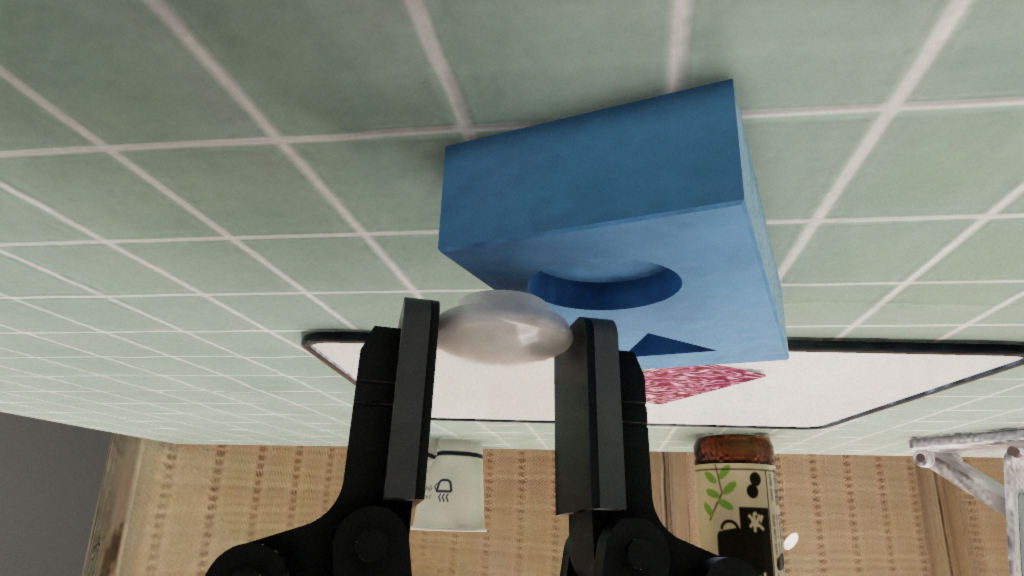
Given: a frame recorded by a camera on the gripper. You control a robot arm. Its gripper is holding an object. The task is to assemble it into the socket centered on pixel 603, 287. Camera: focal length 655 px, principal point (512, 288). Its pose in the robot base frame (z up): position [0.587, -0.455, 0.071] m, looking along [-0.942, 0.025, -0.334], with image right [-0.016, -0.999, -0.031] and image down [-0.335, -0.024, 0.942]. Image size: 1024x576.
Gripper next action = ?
Tilt the object's back end 3° away from the camera, pivoting on its leading end. Move the object 21.6 mm right and 1.9 mm away from the camera. Then push it straight in.
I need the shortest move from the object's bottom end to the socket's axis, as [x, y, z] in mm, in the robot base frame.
[-1.0, -21.7, 0.0]
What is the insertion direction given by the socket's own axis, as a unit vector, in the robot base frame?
[0.00, 0.00, -1.00]
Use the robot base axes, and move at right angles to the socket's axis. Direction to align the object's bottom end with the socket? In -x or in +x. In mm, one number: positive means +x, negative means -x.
-1.0
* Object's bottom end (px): (502, 306)
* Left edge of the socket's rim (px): (527, 286)
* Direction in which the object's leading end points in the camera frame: [0.02, -0.92, 0.38]
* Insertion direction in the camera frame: [0.03, -0.94, 0.33]
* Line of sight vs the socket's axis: 70°
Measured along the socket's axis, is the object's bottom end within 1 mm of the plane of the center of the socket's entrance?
No
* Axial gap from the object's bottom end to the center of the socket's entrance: 5.4 mm
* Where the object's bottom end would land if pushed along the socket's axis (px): (503, 283)
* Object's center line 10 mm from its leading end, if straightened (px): (500, 352)
